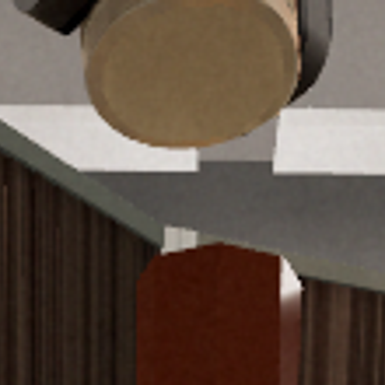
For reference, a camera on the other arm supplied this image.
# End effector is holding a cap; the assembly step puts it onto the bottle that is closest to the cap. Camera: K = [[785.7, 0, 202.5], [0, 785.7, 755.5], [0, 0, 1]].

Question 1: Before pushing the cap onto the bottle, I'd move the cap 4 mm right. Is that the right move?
Not yet. Swing the cap's back end 7° right, pivoting on its leading end. Then make that move, and push it straight on.
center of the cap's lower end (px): [195, 86]
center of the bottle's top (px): [218, 283]
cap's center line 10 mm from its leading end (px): [187, 11]
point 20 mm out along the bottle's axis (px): [221, 136]

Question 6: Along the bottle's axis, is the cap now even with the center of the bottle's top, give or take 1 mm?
no
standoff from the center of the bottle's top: 27 mm
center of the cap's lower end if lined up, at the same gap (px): [222, 84]
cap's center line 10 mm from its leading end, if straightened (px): [196, 9]
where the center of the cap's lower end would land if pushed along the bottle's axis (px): [191, 284]
